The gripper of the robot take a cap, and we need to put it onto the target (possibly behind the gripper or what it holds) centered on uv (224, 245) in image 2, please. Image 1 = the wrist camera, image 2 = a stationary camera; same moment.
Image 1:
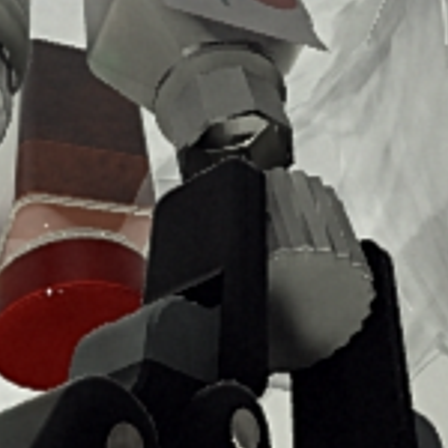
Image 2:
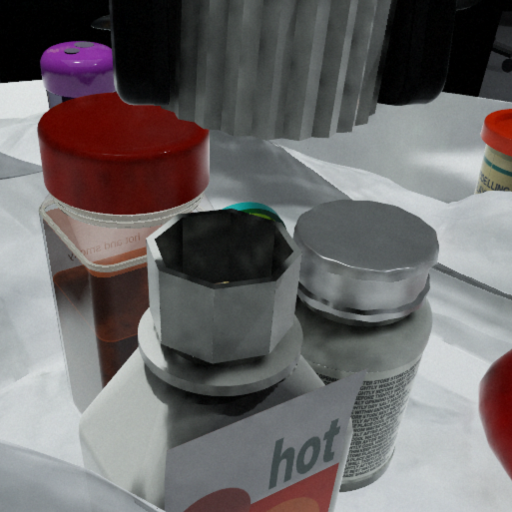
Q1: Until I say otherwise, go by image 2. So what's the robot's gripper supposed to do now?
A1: Move the cap 5 mm left and 2 mm farther from the camera. Then push it straight on.
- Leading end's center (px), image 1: [260, 234]
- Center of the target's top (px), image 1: [237, 158]
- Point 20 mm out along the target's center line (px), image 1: [258, 226]
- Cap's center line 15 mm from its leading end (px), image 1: [279, 299]
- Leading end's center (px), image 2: [263, 94]
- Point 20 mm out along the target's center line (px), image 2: [228, 132]
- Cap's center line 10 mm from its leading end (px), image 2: [270, 19]
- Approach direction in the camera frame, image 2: [-0.04, 0.74, 0.67]
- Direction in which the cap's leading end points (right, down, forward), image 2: [-0.07, 0.73, 0.68]
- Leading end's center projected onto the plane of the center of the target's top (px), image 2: [252, 252]
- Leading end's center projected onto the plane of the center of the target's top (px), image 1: [232, 141]
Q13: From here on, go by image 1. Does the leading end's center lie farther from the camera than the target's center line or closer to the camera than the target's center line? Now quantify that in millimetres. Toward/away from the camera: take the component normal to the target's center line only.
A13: Closer, 5 mm
